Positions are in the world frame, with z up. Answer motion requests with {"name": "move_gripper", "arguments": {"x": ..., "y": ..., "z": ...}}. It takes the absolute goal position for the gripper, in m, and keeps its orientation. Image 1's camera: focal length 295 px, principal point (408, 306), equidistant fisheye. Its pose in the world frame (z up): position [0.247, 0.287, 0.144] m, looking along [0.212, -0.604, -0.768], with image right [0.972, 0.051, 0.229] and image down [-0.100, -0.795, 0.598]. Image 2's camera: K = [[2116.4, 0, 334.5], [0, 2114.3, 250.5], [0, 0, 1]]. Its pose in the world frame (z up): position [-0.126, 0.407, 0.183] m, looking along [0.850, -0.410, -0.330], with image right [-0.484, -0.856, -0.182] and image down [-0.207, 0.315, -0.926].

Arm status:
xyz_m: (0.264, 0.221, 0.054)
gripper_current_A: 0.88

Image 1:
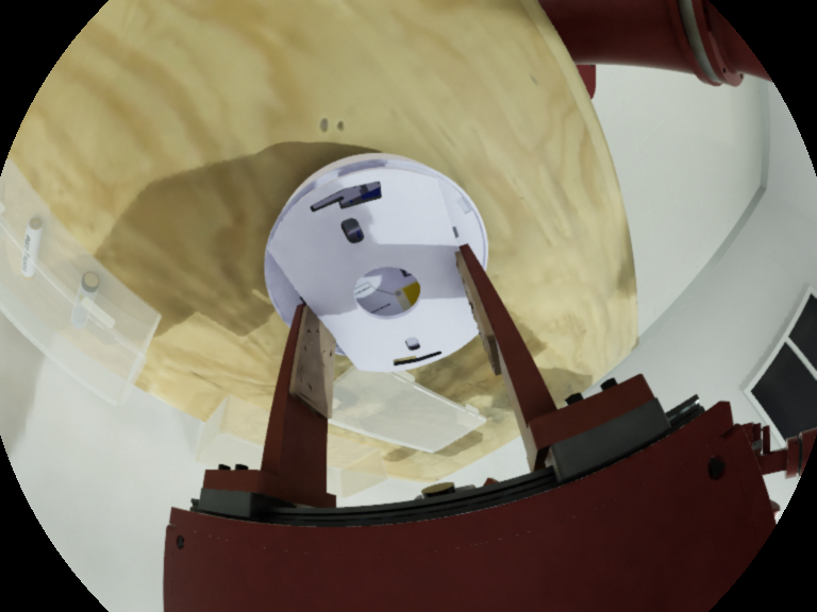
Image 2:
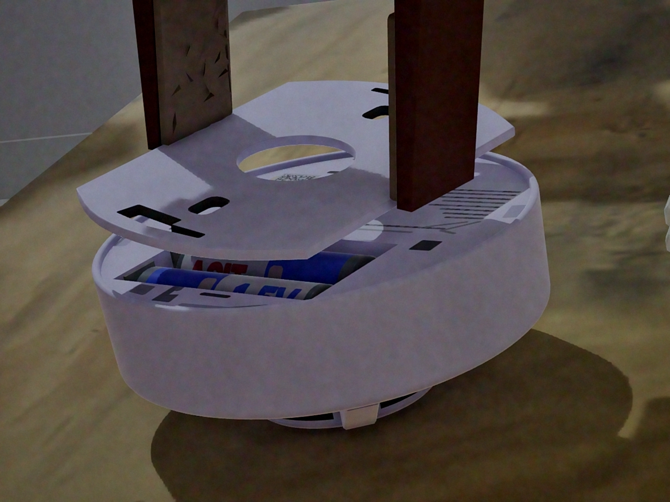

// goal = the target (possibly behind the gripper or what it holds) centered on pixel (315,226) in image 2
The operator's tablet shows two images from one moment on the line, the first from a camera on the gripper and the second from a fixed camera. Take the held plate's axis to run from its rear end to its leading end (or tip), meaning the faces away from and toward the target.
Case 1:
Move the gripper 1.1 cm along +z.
{"name": "move_gripper", "arguments": {"x": 0.264, "y": 0.221, "z": 0.065}}
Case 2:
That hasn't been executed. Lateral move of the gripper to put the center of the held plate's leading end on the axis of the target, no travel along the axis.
{"name": "move_gripper", "arguments": {"x": 0.264, "y": 0.220, "z": 0.054}}
